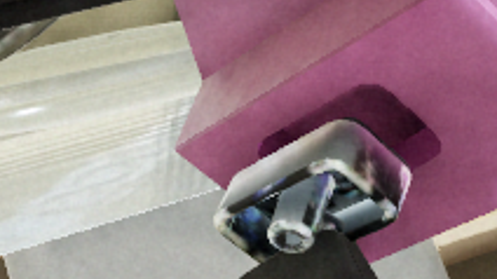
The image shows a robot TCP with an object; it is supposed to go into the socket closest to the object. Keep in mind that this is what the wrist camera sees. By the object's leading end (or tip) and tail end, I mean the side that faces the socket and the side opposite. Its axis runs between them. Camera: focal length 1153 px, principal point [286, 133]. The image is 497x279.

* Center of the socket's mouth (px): [348, 149]
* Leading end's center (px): [319, 172]
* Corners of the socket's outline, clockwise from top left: [246, 148], [373, 76], [456, 150], [326, 213]
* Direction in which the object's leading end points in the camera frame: [0.22, -0.73, 0.65]
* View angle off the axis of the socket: 48.9°
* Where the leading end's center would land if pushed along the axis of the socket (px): [332, 129]
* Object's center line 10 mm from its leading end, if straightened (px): [296, 247]
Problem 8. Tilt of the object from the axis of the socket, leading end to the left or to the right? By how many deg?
Left, 1.4°
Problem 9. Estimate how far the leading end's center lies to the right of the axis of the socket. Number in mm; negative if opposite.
-2.2
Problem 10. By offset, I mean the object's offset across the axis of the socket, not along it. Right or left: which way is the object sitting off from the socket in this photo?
left
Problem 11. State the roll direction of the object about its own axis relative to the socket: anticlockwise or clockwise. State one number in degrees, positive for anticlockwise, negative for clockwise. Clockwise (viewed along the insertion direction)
-1.1
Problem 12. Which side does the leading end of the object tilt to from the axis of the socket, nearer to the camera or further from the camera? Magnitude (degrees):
Nearer, 0.4°
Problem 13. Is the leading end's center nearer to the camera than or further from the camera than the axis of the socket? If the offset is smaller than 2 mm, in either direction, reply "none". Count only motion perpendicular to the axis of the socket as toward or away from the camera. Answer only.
Nearer
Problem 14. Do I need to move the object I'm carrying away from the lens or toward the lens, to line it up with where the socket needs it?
I need to move it away from the lens.
